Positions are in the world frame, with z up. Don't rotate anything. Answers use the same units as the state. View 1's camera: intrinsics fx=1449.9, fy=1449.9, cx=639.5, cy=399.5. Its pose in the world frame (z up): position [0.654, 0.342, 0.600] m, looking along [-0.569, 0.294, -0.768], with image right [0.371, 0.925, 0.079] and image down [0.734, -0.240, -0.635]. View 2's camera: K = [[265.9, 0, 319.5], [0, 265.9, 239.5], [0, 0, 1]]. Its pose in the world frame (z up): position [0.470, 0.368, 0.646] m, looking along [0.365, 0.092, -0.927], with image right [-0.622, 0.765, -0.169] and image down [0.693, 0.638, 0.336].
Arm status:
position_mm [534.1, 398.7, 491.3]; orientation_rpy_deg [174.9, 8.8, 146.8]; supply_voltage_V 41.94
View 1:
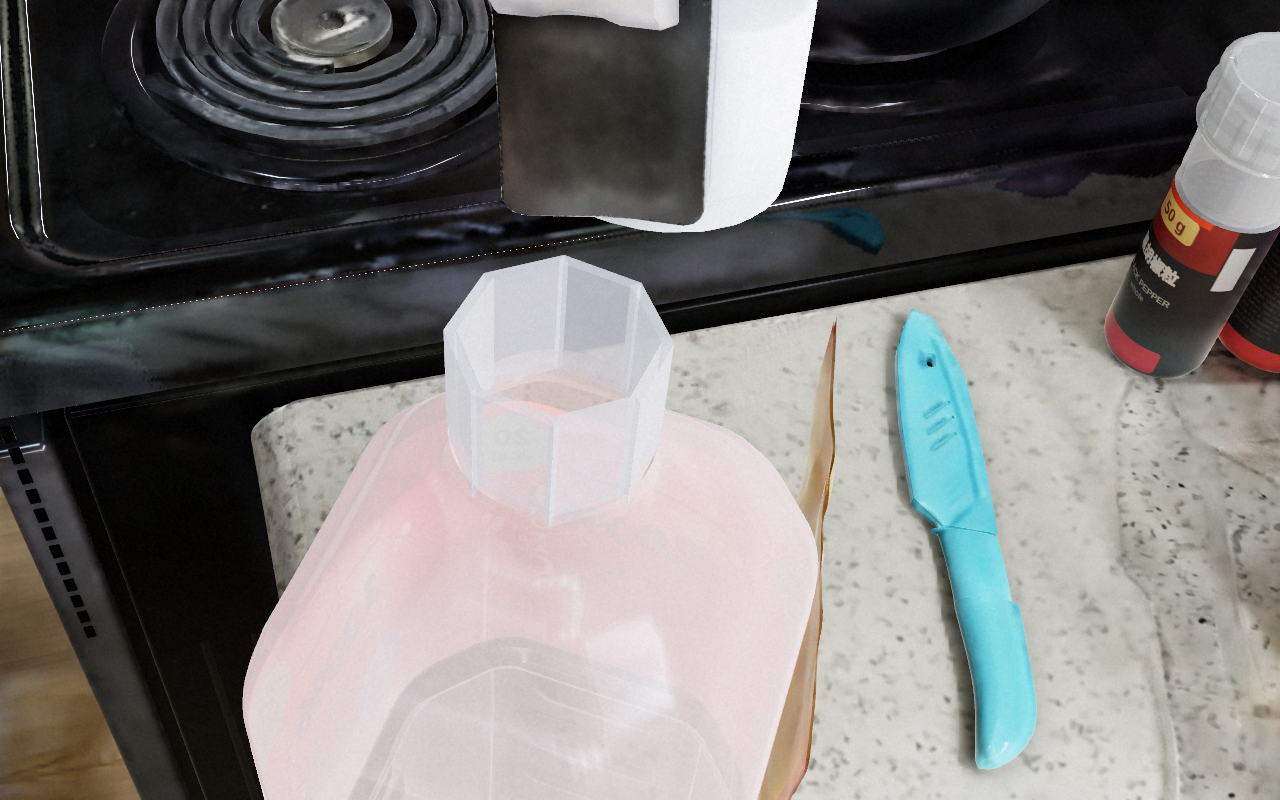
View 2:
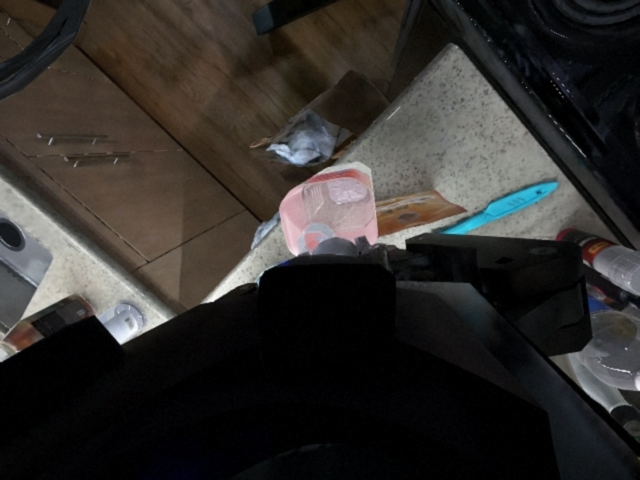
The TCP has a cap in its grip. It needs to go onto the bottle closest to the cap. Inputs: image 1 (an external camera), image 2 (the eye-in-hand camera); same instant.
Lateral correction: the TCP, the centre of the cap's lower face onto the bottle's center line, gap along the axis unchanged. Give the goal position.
[544.4, 384.5, 491.3]
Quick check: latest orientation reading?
[174.9, 8.8, 146.8]
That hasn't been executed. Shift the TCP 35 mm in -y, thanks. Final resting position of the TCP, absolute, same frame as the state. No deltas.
[534.1, 363.7, 491.3]
